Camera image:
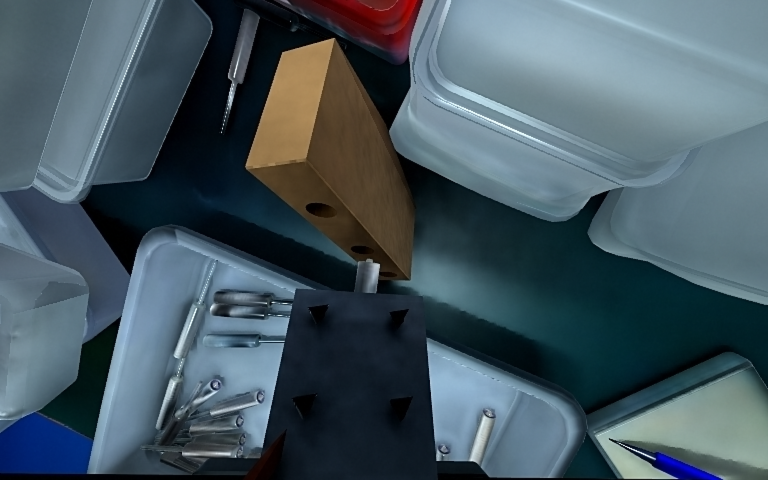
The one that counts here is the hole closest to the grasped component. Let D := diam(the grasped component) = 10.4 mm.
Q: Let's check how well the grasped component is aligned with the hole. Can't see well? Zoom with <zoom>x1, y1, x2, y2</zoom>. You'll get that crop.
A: <zoom>320, 230, 420, 330</zoom>
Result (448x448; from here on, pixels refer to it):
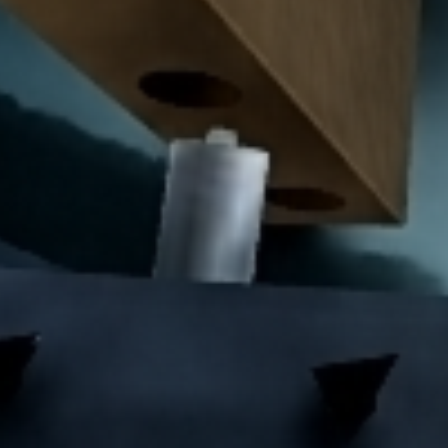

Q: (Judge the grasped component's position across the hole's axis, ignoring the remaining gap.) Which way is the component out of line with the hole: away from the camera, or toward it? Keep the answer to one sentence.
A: It is out of line away from the camera.

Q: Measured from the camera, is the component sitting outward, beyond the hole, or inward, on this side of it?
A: Outward

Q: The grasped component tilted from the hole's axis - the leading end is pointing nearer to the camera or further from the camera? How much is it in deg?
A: 15° nearer

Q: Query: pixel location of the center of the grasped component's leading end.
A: (223, 129)

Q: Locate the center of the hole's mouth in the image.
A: (190, 90)

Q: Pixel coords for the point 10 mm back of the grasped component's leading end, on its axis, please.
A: (210, 221)

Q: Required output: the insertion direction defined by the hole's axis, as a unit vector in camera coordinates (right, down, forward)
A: [0.10, -0.92, 0.38]

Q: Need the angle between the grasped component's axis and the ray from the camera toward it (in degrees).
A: 86

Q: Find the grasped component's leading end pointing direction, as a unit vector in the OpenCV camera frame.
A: [0.13, -0.98, 0.13]

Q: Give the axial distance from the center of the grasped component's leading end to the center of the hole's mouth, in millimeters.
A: 2.4

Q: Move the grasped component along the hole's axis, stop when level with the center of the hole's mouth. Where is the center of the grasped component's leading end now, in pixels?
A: (225, 108)

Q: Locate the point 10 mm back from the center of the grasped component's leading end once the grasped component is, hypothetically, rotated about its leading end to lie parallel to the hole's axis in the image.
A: (212, 218)
